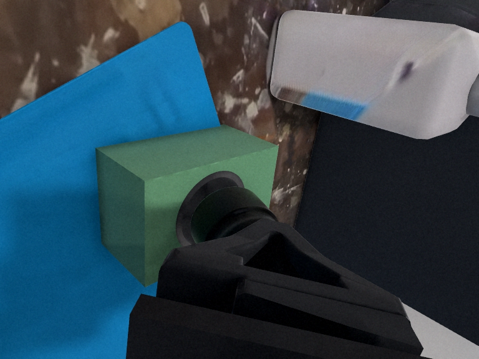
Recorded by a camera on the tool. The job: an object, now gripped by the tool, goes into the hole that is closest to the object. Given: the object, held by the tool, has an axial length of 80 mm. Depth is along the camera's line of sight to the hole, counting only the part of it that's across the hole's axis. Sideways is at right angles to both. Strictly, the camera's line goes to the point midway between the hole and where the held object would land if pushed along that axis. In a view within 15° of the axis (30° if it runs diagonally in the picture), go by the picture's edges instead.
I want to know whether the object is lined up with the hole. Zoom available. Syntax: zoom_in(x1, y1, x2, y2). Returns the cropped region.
zoom_in(100, 80, 320, 300)
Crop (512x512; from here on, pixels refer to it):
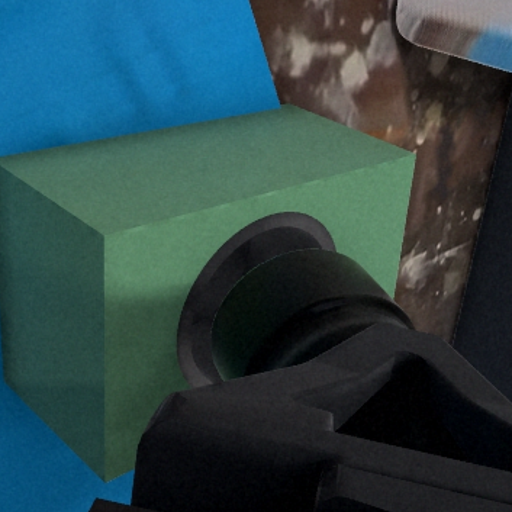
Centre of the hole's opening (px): (263, 308)
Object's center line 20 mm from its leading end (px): (328, 370)
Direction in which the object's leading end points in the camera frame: [-0.40, -0.44, 0.80]
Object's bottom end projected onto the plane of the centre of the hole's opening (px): (257, 300)
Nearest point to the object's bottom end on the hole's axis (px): (300, 331)
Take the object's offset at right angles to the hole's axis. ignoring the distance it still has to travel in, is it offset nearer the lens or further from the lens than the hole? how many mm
nearer the lens, 3.7 mm
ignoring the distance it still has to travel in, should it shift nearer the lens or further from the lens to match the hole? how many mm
further from the lens, 3.7 mm
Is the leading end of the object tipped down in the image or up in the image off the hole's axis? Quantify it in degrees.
Up, 14°
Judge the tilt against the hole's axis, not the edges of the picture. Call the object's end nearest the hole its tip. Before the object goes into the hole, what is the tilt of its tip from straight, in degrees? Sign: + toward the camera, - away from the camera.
-15°
